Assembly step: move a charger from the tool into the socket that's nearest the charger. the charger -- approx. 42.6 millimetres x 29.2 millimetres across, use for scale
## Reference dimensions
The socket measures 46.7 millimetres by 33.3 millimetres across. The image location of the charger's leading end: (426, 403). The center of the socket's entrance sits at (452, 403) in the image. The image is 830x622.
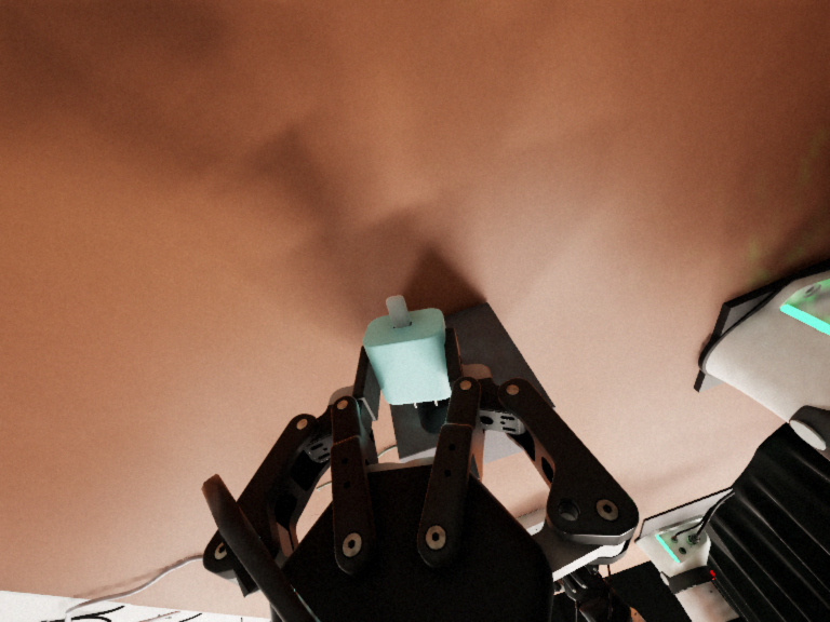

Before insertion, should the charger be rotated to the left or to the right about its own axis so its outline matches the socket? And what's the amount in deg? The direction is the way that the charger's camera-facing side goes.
Right, 14.5°

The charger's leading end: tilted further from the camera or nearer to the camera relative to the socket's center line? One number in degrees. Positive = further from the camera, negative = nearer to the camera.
-12.0

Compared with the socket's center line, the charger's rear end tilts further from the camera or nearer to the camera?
Further

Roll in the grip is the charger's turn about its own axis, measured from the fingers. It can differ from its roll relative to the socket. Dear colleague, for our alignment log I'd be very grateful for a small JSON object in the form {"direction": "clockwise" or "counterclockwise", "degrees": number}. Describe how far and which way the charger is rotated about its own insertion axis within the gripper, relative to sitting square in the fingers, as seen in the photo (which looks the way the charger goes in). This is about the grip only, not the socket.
{"direction": "clockwise", "degrees": 3.4}

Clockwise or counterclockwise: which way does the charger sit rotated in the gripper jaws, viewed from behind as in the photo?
Clockwise

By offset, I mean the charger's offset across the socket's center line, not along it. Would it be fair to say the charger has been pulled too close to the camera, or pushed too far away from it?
pulled

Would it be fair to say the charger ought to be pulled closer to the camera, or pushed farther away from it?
pushed

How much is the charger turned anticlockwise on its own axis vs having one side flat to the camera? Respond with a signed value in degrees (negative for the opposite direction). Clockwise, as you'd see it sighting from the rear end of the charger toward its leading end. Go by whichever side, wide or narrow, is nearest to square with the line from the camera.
-15.8
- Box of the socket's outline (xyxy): [416, 376, 490, 433]
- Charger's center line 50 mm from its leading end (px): (406, 337)
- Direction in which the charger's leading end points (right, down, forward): [0.24, 0.85, 0.47]
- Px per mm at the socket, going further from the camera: 1.3
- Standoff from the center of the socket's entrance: 17.0 mm
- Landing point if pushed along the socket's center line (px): (432, 417)
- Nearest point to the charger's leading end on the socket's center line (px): (447, 388)
